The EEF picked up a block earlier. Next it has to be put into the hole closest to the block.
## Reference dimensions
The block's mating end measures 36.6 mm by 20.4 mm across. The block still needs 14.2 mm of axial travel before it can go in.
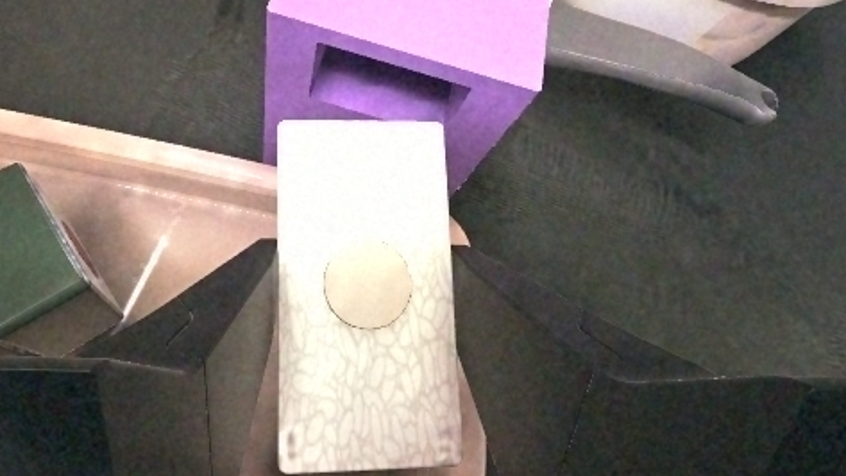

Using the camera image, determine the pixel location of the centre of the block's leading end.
(355,134)
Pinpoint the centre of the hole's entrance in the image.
(384,92)
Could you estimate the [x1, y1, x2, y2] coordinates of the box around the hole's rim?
[308, 41, 472, 136]
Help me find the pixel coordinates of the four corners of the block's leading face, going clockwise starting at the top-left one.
(278,117), (443,120), (419,148), (278,146)
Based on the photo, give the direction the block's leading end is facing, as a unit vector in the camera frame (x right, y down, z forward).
[-0.02, -0.98, 0.20]
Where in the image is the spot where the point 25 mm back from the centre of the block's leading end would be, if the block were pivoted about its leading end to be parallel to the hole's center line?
(328,228)
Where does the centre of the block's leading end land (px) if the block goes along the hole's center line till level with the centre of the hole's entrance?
(368,88)
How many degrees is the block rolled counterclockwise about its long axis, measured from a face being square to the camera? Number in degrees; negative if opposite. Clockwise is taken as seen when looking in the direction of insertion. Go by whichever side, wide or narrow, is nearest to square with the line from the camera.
-9
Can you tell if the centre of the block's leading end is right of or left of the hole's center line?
Left
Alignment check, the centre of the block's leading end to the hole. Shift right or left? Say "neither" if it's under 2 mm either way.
Right
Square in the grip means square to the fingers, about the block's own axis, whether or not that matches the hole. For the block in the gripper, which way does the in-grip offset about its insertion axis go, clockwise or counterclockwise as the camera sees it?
clockwise
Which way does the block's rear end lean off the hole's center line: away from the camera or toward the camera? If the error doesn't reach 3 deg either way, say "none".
Away
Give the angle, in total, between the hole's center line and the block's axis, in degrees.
22
